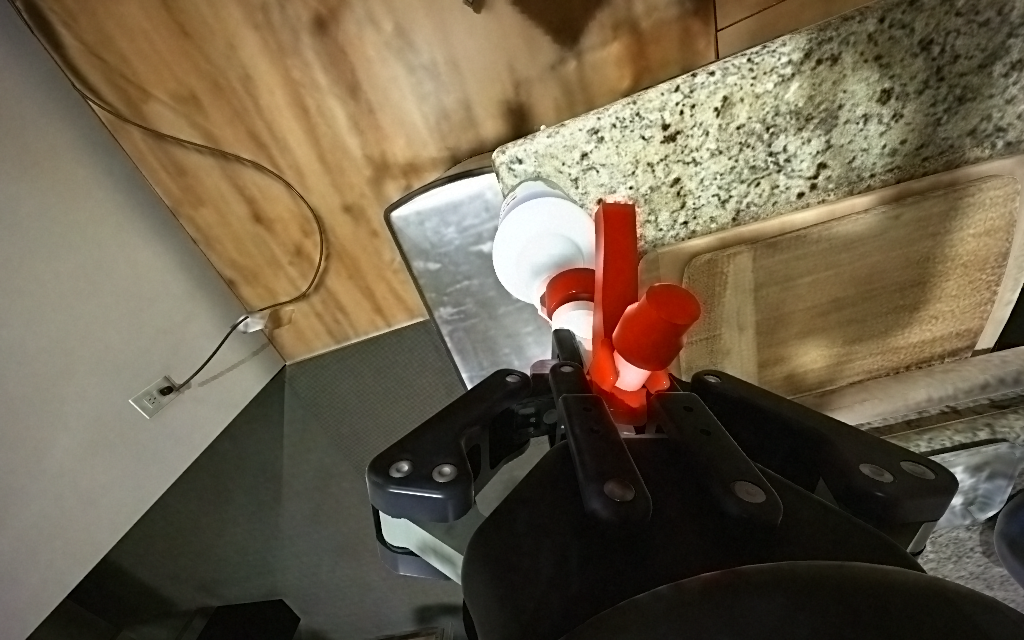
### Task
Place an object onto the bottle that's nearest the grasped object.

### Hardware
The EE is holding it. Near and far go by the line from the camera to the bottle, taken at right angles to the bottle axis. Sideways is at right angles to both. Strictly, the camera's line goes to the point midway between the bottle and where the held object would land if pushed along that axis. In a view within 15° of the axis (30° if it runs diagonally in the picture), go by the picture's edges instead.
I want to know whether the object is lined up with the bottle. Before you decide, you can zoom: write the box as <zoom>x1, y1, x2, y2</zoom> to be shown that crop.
<zoom>460, 170, 710, 420</zoom>
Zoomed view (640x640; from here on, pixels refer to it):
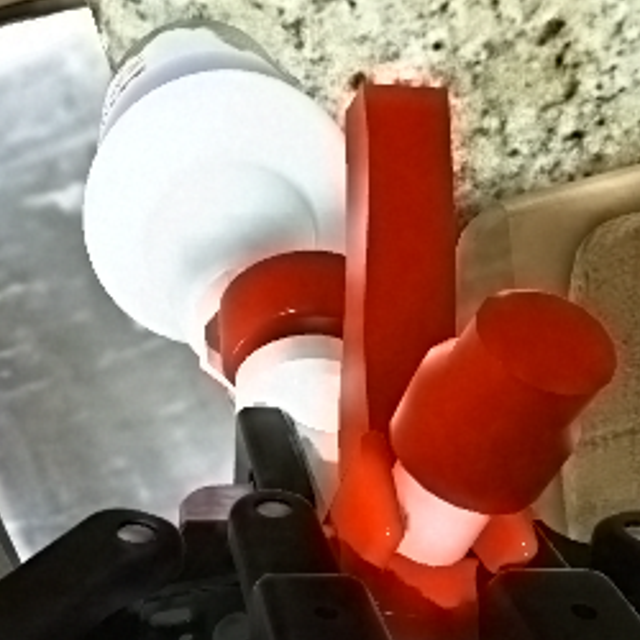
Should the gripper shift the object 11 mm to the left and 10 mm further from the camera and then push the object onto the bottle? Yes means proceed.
No. Tilt the object's tail end 10° to the right and 23° nearer to the camera, pivoting on its leading end. Then make that move, and slide it straight on.
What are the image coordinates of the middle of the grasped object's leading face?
(300, 308)
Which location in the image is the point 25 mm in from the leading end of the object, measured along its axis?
(312, 408)
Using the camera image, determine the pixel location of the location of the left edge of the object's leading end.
(221, 324)
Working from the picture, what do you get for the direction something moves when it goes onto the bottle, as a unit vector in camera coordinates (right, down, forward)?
[0.00, -0.46, 0.89]
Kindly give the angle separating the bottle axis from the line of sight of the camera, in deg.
26
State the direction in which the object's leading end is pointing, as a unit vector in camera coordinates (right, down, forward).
[0.02, -0.79, 0.61]
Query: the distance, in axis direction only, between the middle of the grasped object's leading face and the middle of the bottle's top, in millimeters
13
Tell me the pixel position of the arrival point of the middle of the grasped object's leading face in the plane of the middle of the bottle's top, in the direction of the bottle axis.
(290, 285)
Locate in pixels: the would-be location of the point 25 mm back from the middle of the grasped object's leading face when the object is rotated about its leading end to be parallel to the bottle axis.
(322, 363)
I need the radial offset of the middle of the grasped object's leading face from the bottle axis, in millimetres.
14
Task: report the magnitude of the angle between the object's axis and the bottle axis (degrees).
25
